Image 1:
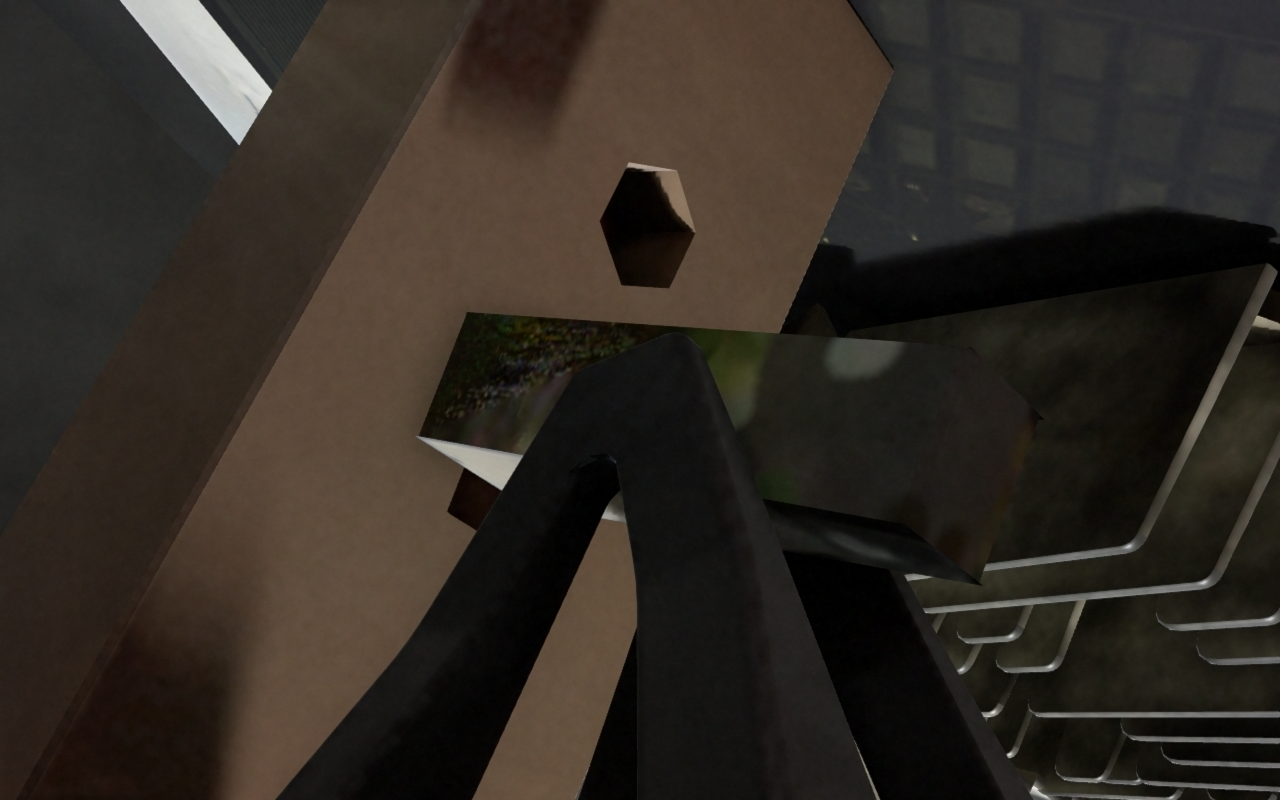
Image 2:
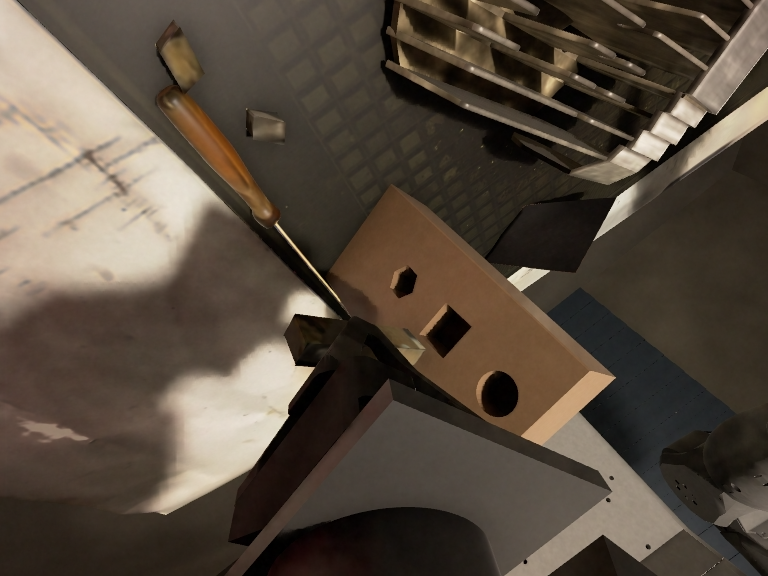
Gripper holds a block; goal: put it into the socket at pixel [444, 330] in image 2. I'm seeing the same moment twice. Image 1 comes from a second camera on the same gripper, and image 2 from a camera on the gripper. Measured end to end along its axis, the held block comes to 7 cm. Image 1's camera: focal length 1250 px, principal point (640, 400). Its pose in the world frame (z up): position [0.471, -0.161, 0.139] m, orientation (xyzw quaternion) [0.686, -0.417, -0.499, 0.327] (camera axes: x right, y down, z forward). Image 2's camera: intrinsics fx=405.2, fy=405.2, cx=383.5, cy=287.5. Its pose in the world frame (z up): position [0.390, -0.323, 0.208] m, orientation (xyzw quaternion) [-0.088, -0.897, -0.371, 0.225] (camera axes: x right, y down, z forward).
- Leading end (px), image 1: (492, 410)
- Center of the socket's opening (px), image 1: (528, 476)
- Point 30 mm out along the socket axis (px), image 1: (685, 512)
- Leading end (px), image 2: (407, 352)
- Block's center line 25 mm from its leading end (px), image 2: (373, 348)
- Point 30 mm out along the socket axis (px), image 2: (409, 321)
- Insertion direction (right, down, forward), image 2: [0.66, 0.23, 0.72]
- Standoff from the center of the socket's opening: 10.9 mm
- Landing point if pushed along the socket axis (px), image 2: (420, 354)
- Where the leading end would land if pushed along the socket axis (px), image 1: (440, 400)
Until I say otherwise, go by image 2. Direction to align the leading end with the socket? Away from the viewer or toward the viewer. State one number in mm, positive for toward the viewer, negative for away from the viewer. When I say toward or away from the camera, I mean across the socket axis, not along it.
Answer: 12.1
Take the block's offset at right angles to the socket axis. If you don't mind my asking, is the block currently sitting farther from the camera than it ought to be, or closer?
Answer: farther
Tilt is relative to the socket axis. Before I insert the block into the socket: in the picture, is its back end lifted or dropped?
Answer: Dropped
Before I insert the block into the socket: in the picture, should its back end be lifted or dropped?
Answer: Lifted
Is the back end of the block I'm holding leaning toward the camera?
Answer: No.
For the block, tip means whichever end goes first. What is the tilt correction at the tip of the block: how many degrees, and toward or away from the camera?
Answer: 3° away from the camera
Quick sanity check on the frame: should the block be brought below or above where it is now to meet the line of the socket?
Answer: Above
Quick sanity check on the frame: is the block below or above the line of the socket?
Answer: Below
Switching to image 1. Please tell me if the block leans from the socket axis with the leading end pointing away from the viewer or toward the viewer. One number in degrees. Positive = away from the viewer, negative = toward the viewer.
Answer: 4
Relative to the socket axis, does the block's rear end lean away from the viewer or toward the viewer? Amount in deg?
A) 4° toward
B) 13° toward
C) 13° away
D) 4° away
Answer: A
